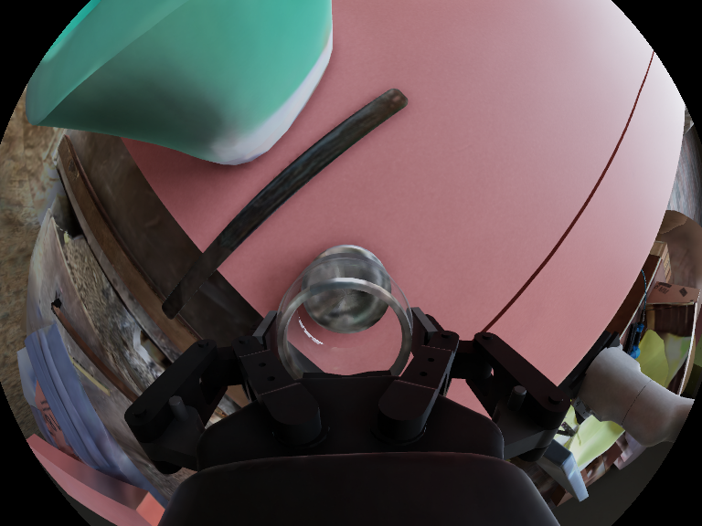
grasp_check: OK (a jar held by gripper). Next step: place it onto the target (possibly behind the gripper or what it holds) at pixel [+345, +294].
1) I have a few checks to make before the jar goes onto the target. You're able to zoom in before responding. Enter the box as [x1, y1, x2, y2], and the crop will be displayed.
[270, 230, 410, 370]
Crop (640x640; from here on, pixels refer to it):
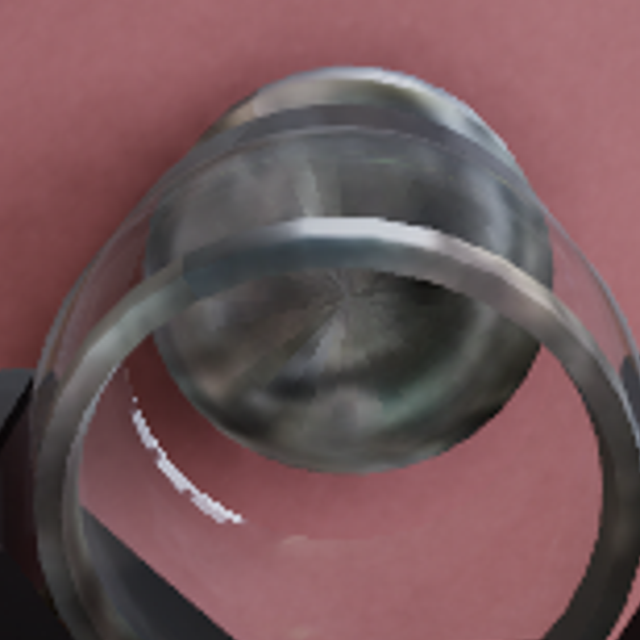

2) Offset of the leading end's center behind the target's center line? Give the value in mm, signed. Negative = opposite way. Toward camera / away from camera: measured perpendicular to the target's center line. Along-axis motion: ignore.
+5

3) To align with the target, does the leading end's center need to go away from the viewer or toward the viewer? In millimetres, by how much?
Toward, 5 mm

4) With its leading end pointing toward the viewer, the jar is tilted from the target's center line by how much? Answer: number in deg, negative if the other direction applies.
-0.8

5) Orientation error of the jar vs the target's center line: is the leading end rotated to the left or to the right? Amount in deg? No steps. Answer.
Left, 0.8°
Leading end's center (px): (340, 346)
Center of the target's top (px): (346, 295)
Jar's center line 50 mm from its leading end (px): (340, 487)
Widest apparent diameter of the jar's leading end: 454 px
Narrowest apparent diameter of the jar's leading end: 430 px
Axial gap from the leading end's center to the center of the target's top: 11 mm
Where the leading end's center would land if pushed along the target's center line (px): (342, 322)
